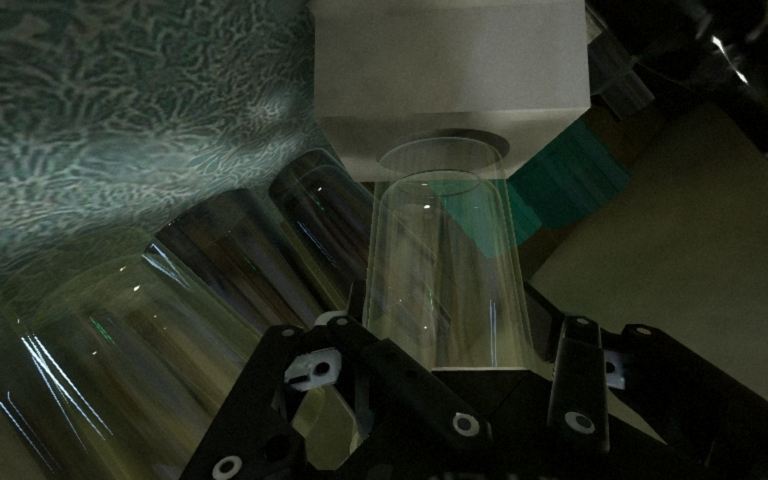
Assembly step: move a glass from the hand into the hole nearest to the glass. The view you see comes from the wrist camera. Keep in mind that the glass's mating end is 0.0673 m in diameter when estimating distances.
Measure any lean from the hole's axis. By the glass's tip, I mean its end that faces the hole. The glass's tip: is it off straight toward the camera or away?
Away, by 4°.
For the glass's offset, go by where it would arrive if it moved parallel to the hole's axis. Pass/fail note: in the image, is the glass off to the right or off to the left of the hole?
Off to the left
